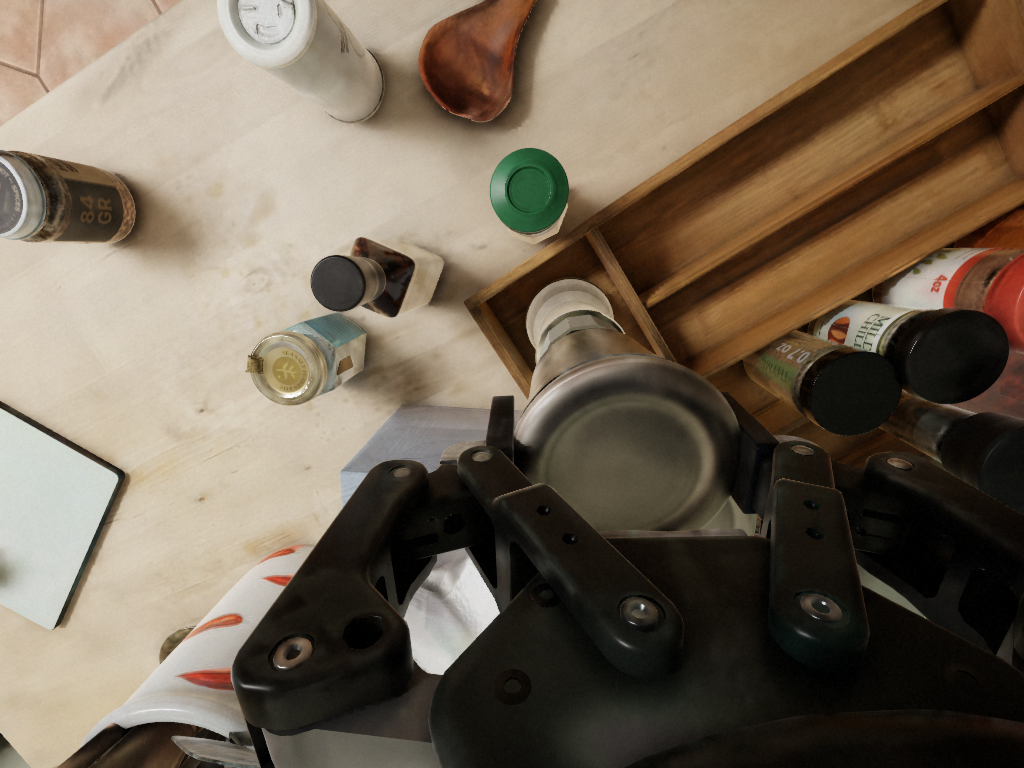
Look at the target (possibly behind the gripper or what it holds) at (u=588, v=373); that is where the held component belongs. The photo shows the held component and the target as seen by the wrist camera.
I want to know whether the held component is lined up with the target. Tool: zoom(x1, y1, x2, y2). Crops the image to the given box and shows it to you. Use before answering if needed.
zoom(470, 270, 690, 490)
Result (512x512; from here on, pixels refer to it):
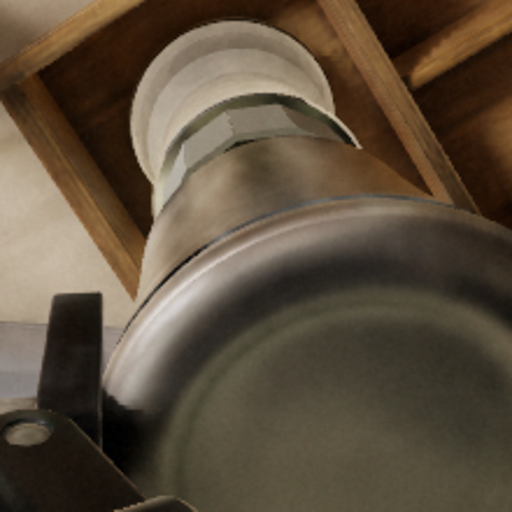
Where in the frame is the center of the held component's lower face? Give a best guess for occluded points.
[286, 273]
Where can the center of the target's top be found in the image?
[276, 240]
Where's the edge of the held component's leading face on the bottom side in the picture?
[278, 402]
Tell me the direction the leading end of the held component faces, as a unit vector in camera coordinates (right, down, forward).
[0.00, -0.37, 0.93]
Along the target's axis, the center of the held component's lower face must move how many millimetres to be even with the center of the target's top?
Can't tell exactly from nearly end-on: roughly 16 to 39 mm. A look from the side would settle it.
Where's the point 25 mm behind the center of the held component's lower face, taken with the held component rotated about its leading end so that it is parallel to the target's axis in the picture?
[303, 317]
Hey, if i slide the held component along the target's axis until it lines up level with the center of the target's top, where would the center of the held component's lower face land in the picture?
[274, 239]
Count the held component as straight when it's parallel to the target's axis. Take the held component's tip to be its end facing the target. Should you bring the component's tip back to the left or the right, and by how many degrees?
The right, 3°
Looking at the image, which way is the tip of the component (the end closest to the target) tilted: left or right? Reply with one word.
left
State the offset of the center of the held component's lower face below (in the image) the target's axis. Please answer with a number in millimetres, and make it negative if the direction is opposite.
-0.1
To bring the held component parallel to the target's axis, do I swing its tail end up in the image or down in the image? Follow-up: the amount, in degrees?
7 degrees up
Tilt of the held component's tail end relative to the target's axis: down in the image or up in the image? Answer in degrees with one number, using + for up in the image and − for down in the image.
-7
